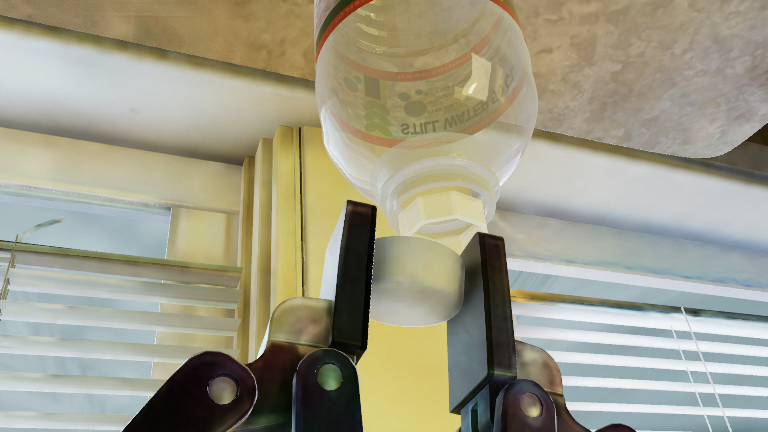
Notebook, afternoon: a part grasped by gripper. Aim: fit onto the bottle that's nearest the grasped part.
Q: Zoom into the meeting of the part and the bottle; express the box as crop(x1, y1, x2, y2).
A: crop(230, 120, 530, 420)
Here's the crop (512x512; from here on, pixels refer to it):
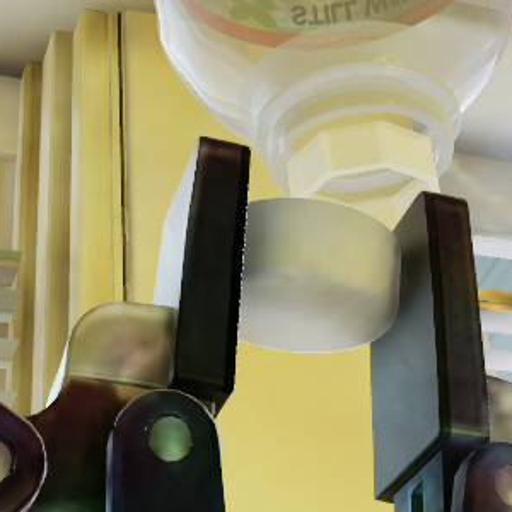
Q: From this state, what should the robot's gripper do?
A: Swing the part's rear end 9° right, pivoting on its leading end. Shift the part 10.2 mm right and 1.9 mm farther from the camera. Then guide it straight on.
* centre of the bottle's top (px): (368, 206)
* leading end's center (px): (301, 247)
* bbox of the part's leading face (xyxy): [203, 196, 400, 291]
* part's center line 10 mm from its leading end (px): (296, 311)
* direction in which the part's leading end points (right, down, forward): [0.09, -0.84, 0.54]
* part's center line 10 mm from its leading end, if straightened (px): (308, 309)
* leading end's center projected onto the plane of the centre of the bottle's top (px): (297, 208)
